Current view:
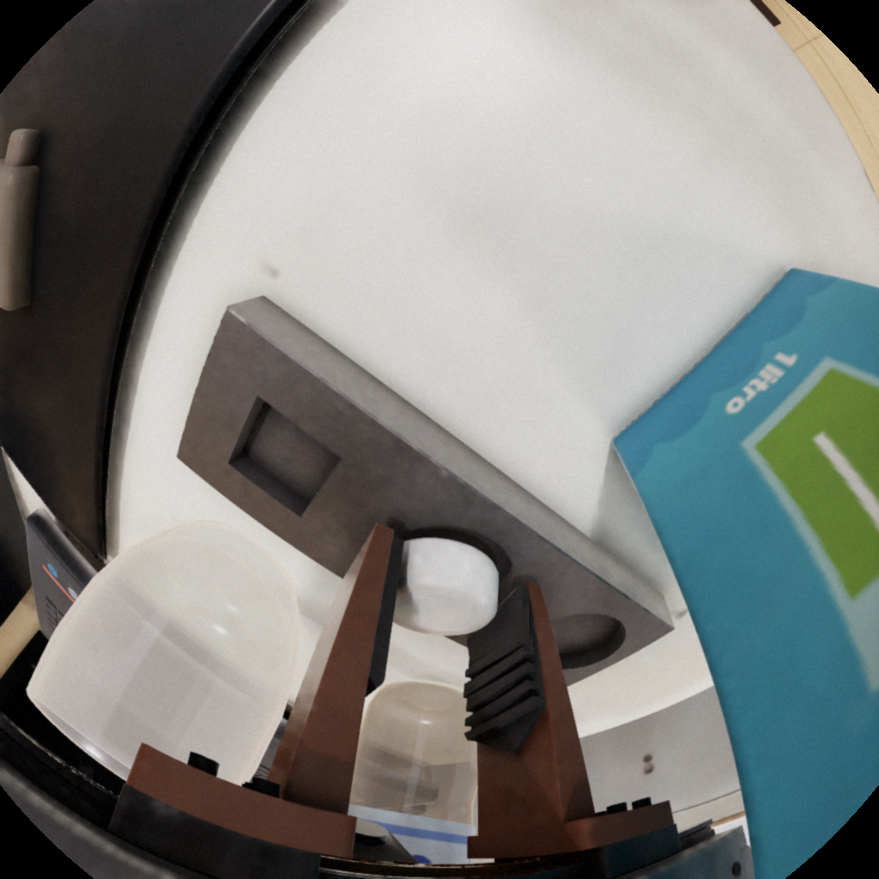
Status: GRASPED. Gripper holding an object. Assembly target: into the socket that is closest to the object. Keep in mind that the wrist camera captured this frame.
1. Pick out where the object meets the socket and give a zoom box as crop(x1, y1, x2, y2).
crop(320, 430, 580, 690)
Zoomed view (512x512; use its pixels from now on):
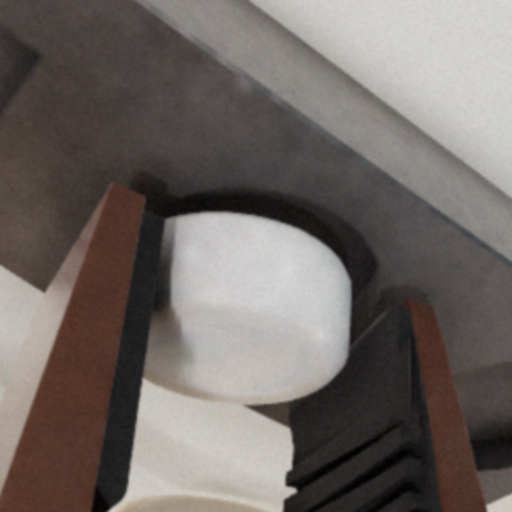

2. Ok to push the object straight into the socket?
No. Swing the object's rear end 2° to the left and 9° nearer to the camera, pivoting on its leading end. Move the object 3 mm to the right and 4 mm further from the camera. Then guide it straight in.

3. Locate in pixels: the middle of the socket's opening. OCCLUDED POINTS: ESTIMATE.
[252, 284]

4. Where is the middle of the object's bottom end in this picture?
[234, 281]

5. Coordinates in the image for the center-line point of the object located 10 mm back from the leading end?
[225, 345]

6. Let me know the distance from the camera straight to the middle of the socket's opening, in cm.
11.1 cm

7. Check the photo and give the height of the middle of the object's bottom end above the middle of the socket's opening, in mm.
4

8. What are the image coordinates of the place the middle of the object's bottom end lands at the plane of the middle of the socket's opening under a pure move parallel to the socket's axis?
[238, 261]

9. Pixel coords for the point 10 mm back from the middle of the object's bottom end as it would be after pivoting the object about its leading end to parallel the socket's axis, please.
[223, 338]

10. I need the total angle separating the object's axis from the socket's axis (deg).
10
